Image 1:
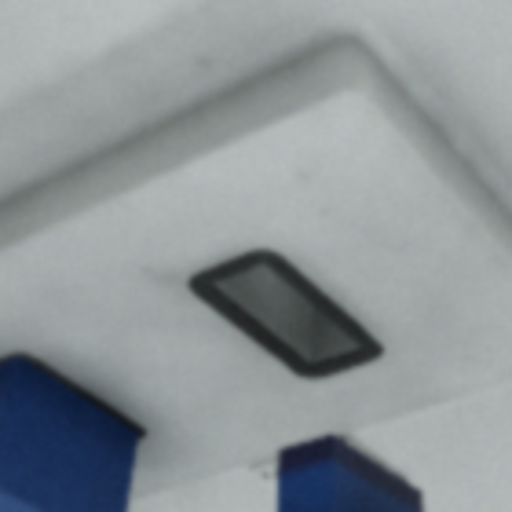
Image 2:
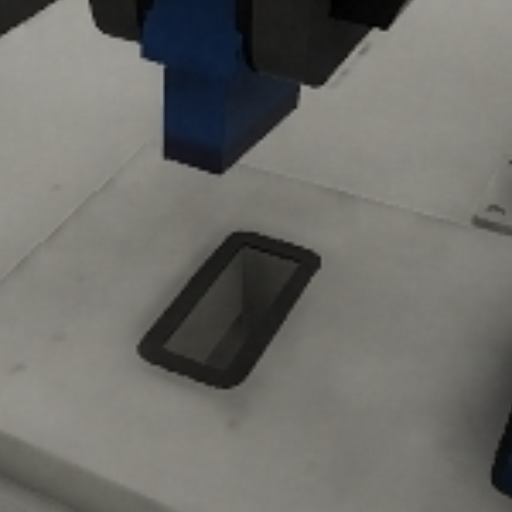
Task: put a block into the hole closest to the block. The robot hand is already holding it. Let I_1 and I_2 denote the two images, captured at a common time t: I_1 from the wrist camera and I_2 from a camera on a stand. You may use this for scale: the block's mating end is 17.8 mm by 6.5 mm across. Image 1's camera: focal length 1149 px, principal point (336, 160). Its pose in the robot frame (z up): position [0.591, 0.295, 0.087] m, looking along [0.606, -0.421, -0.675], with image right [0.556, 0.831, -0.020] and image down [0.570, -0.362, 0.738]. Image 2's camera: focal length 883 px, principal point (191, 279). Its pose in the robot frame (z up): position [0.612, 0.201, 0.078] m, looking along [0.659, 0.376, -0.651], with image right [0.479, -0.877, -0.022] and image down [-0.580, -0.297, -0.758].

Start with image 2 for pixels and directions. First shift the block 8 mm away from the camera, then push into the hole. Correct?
No. That move goes the wrong way. Tilt the block's tail end 3° left and 4° towards the camera, pivoting on its leading end. Shift the block 8 mm towards the camera. Then push it straight in.
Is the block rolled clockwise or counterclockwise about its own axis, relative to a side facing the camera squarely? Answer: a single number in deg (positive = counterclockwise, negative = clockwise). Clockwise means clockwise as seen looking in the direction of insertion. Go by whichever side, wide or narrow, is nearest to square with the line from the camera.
-26
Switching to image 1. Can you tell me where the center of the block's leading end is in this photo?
(353, 471)
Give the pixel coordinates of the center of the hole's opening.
(289, 319)
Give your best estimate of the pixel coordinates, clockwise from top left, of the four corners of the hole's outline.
(207, 285), (264, 262), (365, 350), (311, 369)
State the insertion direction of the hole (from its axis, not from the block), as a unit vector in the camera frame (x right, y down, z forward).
[0.02, -0.74, 0.67]
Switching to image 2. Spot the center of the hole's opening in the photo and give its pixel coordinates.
(234, 301)
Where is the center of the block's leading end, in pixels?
(234, 130)
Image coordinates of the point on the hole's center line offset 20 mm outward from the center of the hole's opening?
(236, 140)
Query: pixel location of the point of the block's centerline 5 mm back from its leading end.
(237, 84)
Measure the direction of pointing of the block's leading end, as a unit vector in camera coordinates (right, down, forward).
[-0.04, 0.80, 0.60]
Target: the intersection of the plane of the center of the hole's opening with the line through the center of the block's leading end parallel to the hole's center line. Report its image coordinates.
(232, 253)
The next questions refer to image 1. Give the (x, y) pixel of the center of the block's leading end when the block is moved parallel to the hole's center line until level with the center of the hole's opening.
(354, 339)
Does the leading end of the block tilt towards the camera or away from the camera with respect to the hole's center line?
Towards
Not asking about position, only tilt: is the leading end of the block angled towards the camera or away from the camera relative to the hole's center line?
Towards
